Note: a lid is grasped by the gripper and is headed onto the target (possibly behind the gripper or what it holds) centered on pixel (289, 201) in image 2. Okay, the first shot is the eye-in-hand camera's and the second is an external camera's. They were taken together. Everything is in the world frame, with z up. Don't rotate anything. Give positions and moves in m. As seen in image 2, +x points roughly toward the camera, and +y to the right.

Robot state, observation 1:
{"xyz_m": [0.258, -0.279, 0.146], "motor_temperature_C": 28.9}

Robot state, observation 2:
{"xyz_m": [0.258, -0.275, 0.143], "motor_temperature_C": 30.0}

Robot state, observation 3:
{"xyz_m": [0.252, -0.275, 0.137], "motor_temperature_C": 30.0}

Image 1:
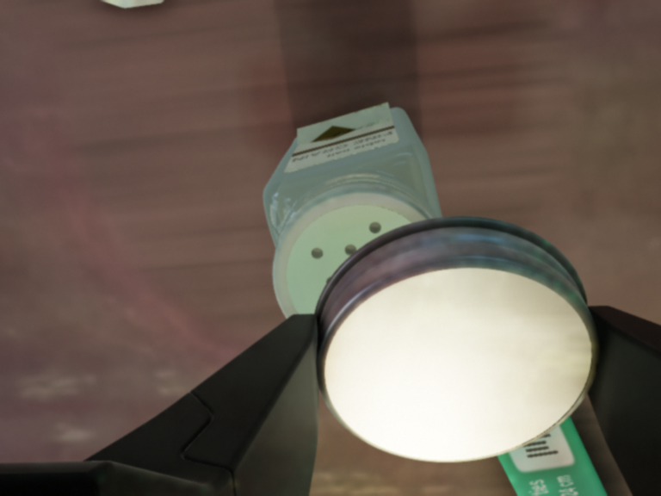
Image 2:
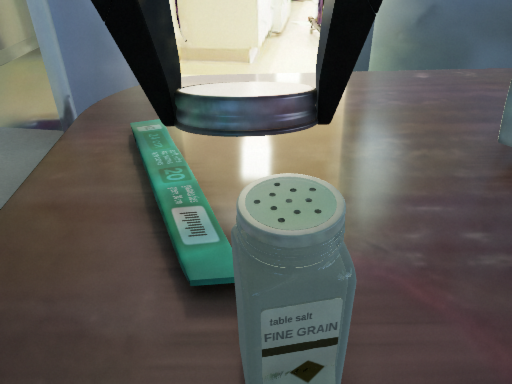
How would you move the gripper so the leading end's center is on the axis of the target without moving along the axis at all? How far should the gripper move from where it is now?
[-0.001, 0.014, 0.000]

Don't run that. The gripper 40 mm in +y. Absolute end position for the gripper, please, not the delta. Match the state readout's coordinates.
[0.252, -0.235, 0.137]

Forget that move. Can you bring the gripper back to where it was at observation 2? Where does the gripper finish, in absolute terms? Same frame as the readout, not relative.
[0.258, -0.275, 0.143]
